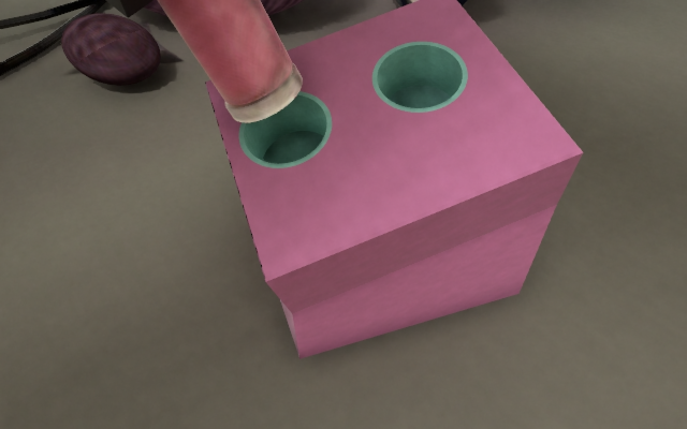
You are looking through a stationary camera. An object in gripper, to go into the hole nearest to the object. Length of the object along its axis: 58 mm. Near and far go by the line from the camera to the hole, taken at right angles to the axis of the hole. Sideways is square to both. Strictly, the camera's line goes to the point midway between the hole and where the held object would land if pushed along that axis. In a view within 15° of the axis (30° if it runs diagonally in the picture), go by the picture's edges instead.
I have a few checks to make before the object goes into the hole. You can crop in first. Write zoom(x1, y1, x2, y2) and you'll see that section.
zoom(140, 0, 400, 260)
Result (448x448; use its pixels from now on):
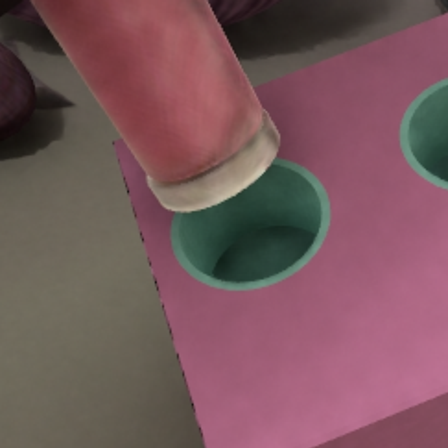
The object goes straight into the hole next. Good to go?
No. Tilt the object's back end 8 degrees right and 21 degrees towards the camera, pivoting on its leading end. Move the object 1 mm right and 6 mm towards the camera. Then guide it straight in.
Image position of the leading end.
(220, 169)
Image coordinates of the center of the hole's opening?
(249, 220)
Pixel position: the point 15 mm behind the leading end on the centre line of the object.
(167, 79)
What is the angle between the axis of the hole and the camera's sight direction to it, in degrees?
42
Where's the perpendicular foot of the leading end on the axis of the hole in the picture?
(239, 194)
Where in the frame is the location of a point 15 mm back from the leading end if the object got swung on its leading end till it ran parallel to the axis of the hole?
(188, 91)
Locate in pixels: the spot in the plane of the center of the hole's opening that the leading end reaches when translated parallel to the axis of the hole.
(231, 196)
